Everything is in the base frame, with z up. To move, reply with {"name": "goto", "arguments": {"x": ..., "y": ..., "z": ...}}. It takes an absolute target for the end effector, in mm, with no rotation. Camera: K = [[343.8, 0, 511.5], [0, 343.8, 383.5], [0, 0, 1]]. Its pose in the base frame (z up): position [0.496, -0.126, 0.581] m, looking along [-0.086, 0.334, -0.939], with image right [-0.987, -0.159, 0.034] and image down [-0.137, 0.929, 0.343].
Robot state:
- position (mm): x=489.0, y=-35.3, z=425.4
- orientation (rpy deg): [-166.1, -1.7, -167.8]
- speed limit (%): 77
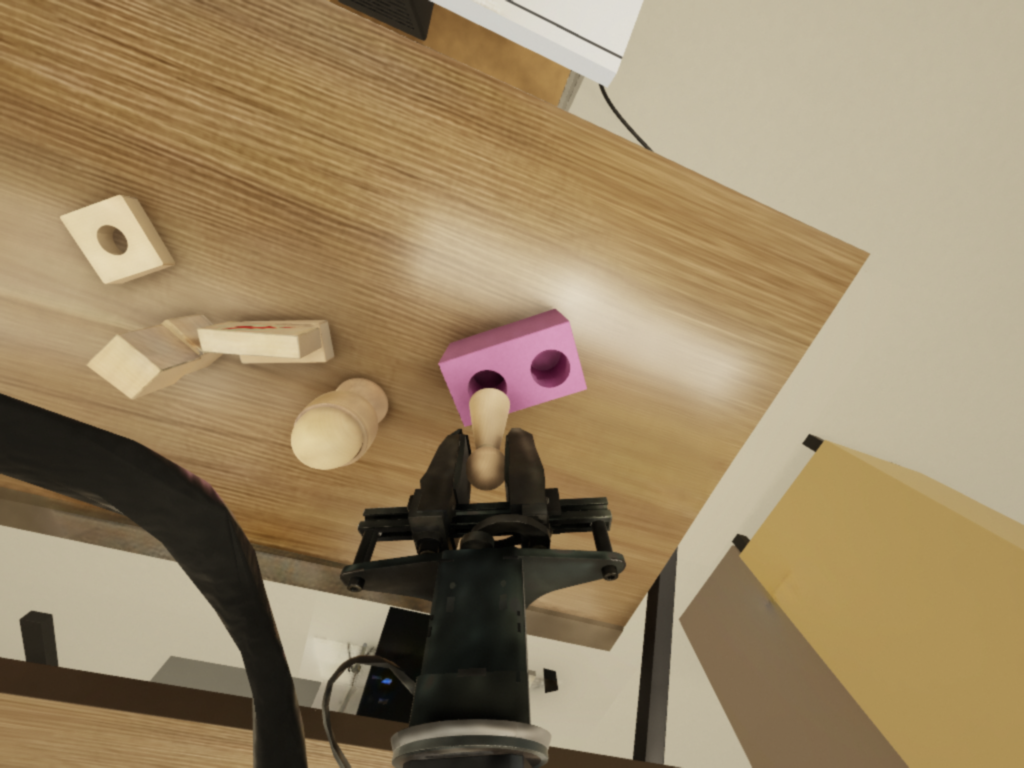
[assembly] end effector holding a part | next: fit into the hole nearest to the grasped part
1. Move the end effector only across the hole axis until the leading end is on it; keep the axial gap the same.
{"name": "goto", "arguments": {"x": 491.3, "y": -38.8, "z": 425.4}}

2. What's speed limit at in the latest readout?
77%

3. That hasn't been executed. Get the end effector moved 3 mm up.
{"name": "goto", "arguments": {"x": 489.0, "y": -35.3, "z": 428.4}}
